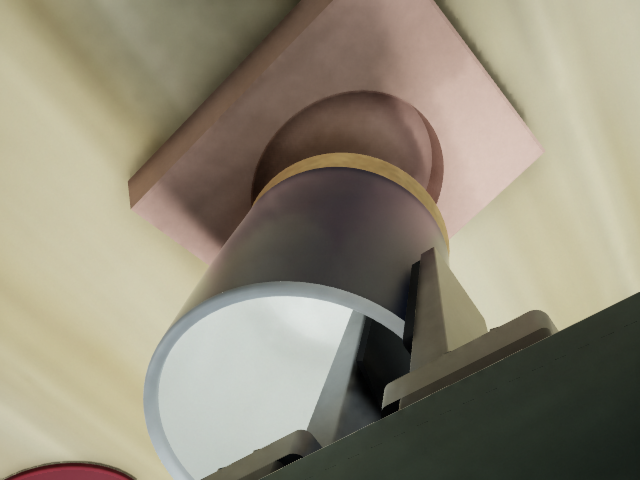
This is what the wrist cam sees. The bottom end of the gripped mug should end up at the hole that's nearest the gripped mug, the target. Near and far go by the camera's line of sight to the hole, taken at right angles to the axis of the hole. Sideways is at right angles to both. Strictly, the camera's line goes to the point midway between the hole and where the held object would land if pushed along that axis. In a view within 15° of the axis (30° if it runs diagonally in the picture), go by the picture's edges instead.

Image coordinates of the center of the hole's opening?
(350, 189)
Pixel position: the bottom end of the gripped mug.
(345, 251)
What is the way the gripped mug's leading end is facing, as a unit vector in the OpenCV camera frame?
[0.14, -0.40, 0.90]
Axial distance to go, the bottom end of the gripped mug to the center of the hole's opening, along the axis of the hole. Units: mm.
16.9 mm
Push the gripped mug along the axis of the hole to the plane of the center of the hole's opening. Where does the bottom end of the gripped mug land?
(331, 229)
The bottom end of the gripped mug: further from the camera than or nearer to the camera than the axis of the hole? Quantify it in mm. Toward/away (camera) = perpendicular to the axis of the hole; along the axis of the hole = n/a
further, 10.4 mm
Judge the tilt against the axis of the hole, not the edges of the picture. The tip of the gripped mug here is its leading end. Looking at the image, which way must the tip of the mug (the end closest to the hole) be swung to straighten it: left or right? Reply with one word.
left
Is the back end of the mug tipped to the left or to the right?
left
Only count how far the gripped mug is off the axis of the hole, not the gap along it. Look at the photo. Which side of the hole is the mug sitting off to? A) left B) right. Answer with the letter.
A
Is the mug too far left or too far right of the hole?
left
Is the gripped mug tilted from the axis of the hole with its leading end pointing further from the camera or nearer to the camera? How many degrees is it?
further, 19°
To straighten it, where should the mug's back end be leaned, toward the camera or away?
It should be leaned away from the camera.
